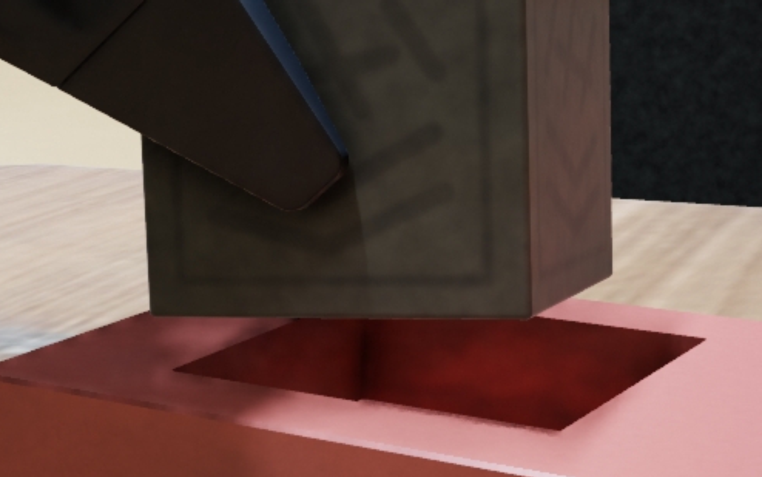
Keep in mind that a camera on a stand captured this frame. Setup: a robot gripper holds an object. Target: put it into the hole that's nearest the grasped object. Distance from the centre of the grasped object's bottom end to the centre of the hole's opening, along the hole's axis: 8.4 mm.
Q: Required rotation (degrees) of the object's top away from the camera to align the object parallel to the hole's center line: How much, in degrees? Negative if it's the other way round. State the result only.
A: -7
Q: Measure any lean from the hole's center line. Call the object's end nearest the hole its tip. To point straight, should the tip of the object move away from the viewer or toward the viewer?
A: away
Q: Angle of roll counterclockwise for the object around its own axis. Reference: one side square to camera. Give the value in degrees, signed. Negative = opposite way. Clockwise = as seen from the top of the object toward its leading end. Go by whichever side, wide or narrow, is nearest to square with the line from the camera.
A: -19
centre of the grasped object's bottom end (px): (391,296)
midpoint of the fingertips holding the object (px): (387,180)
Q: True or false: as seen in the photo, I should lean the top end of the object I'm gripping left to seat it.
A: False
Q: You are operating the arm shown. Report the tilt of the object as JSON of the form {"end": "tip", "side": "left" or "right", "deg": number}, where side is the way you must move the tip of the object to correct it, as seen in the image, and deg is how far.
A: {"end": "tip", "side": "left", "deg": 2}
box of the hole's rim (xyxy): [169, 293, 708, 434]
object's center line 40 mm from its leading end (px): (382,24)
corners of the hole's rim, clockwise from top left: (169,370), (363,293), (708,338), (555,434)
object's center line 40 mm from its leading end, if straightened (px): (393,25)
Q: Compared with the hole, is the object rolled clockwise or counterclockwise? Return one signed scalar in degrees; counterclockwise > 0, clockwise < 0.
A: 10
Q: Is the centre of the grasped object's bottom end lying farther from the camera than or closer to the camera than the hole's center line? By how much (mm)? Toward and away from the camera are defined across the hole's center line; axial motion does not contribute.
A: farther, 2 mm
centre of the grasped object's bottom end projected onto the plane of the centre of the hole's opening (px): (391,350)
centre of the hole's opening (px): (445,354)
